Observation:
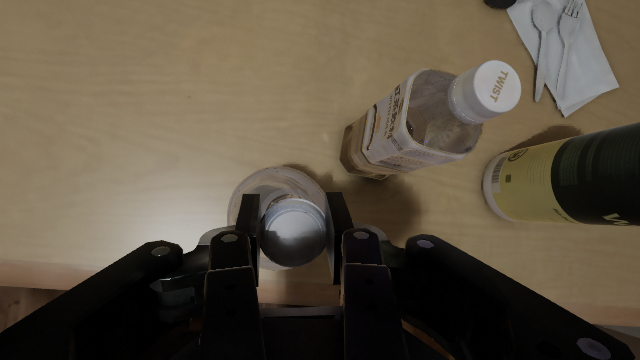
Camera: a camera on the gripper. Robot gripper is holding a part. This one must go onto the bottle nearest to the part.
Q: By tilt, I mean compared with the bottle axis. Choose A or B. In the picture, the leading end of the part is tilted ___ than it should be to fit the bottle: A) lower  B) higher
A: B
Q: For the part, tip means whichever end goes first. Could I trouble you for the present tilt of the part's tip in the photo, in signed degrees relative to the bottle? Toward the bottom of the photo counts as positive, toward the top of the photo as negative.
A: -5°
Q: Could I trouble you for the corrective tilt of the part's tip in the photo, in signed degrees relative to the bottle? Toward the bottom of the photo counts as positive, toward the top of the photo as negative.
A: +5°
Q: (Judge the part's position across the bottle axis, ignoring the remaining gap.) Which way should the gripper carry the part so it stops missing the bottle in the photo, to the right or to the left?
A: It should carry it to the right.
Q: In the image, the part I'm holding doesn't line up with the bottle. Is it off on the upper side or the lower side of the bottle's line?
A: lower
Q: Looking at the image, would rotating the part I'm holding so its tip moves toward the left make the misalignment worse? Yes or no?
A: No
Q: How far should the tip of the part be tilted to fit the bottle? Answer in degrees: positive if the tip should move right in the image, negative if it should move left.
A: -6°
